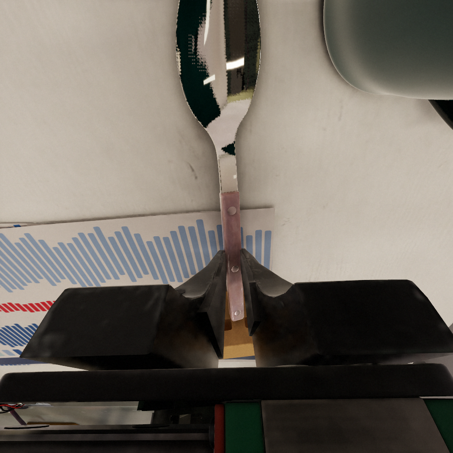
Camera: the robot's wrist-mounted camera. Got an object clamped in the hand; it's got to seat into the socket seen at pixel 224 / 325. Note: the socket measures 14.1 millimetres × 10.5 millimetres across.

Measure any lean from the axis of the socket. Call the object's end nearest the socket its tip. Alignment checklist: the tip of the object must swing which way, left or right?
right
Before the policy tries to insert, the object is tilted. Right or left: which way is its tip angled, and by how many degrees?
Left, 2 degrees
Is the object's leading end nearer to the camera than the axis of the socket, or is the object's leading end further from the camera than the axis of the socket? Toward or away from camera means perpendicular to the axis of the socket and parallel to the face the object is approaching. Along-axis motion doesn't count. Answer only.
Nearer
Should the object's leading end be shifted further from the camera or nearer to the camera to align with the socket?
Further
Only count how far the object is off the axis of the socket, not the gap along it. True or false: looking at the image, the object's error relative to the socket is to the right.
True
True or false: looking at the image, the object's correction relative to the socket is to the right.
False
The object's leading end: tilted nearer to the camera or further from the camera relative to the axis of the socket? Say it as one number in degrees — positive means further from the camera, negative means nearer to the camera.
-8
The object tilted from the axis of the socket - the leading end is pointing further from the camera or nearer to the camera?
Nearer
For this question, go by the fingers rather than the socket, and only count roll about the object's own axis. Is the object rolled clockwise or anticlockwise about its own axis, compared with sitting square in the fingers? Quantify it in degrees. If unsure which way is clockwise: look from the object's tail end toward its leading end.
Anticlockwise, 17 degrees
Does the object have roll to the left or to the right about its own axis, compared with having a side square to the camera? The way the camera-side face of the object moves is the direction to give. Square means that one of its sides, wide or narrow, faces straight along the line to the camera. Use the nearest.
Right
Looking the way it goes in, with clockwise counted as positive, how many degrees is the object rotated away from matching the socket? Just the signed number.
-13
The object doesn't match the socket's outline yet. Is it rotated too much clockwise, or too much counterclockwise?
It's rotated too much counterclockwise.
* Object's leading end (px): x=236, y=318
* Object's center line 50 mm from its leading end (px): x=234, y=272
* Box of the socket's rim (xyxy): [216, 318, 232, 331]
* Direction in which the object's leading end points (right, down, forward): [0.07, 0.90, 0.43]
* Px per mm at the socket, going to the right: 1.1
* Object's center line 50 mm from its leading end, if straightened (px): x=232, y=280
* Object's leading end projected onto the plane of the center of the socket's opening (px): x=237, y=324
